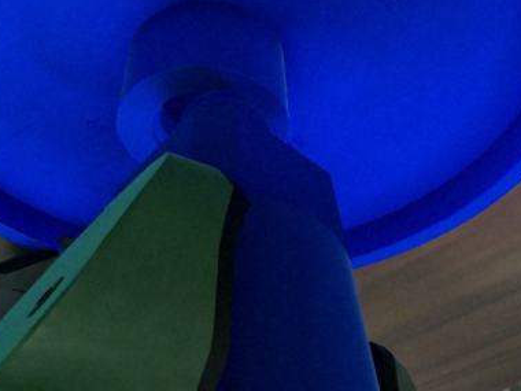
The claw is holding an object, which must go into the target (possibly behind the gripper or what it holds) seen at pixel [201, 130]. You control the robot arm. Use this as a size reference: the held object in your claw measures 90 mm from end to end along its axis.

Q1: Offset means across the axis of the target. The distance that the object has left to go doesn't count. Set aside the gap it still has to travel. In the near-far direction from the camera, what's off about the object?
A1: It's too near the camera.
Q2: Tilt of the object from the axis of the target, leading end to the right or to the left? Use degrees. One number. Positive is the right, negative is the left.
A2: -0.6
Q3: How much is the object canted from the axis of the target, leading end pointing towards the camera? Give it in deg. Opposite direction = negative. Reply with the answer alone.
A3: -11.0
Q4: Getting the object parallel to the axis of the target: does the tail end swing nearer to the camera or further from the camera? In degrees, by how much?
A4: further, 11.0°
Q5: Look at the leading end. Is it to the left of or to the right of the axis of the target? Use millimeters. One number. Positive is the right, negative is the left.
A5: +5.4
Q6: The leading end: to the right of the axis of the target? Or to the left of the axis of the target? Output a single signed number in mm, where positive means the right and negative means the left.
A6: +5.4
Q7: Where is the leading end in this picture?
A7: (224, 117)
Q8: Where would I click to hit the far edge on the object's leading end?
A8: (222, 147)
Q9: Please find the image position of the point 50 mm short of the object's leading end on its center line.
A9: (226, 290)
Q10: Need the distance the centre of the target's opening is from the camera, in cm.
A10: 16.3 cm
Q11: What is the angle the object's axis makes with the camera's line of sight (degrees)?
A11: 35.5°
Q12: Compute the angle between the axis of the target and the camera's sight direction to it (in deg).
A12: 47.6°
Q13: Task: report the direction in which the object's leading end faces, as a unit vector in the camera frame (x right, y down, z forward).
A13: [0.03, -0.51, 0.86]
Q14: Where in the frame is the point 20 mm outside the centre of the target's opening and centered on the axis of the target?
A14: (198, 195)
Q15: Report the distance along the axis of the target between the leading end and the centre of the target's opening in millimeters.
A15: 5.2 mm
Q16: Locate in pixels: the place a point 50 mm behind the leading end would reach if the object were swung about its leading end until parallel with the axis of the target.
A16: (221, 322)
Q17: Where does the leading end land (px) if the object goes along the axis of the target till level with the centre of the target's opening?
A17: (224, 102)
